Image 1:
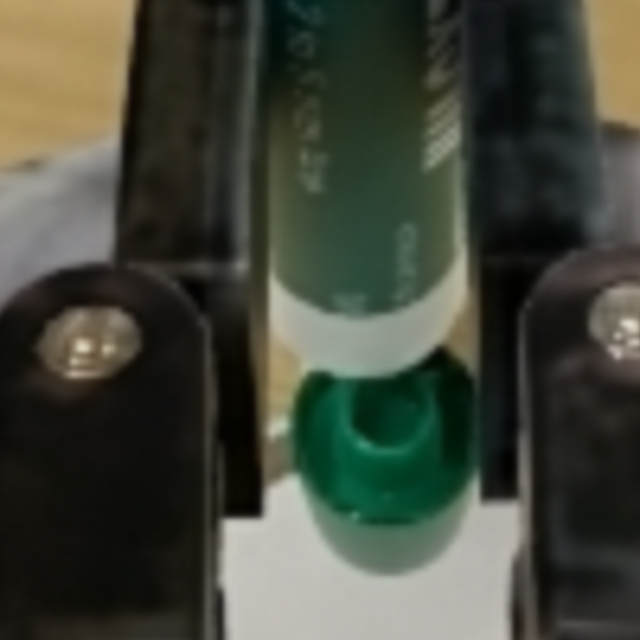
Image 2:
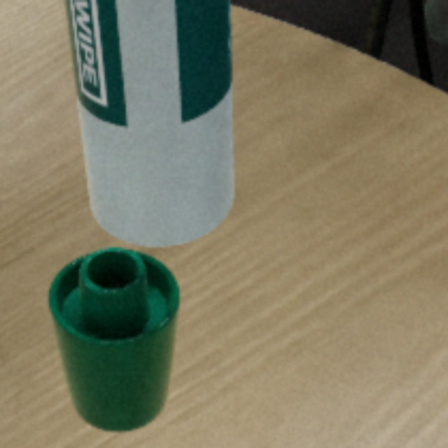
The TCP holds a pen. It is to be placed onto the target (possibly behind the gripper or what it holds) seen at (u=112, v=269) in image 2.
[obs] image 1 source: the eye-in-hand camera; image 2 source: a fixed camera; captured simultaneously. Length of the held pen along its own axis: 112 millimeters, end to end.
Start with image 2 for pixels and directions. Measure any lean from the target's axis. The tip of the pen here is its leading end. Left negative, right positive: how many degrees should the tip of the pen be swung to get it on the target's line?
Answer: -3°
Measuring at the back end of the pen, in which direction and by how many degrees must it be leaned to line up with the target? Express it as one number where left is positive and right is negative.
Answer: -3°
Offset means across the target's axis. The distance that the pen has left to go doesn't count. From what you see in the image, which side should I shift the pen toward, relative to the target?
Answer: The left
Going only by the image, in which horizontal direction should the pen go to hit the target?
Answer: Leftward
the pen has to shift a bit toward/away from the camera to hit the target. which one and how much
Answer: away, 2.2 mm
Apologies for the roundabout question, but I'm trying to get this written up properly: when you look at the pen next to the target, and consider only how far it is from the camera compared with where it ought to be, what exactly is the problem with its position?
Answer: It's too close to the camera
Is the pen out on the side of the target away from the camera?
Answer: No
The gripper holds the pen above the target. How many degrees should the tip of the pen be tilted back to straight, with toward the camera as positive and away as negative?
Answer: -2°
